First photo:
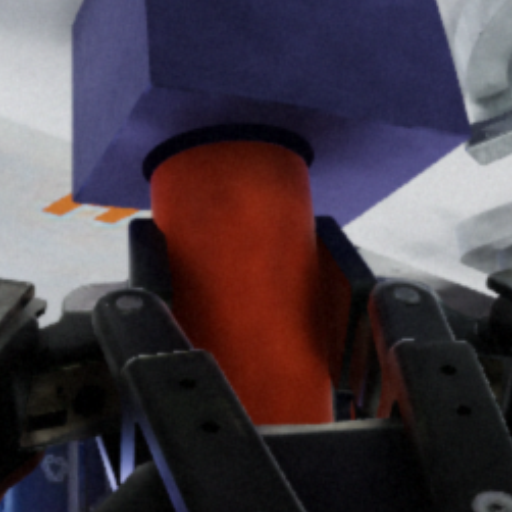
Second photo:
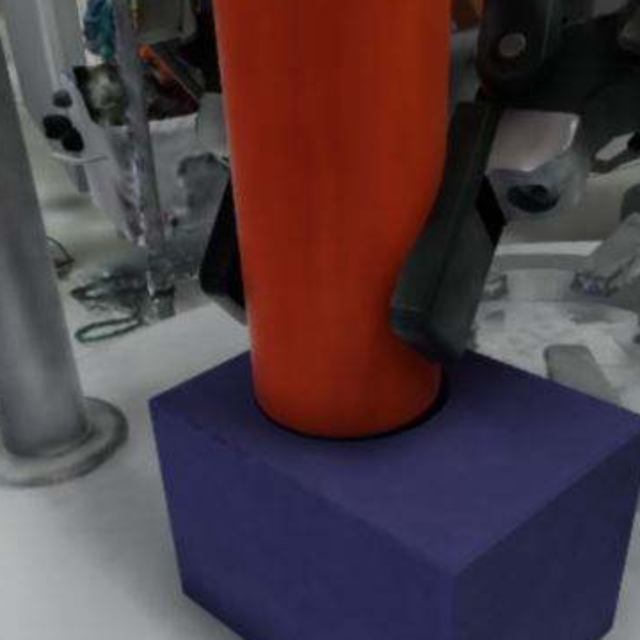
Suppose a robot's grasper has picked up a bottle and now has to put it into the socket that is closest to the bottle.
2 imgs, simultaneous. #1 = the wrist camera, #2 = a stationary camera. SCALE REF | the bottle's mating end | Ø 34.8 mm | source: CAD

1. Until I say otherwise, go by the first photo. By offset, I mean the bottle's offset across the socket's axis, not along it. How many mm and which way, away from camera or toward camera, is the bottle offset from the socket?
3 mm away from the camera.
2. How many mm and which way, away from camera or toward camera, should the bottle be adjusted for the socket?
3 mm toward the camera.
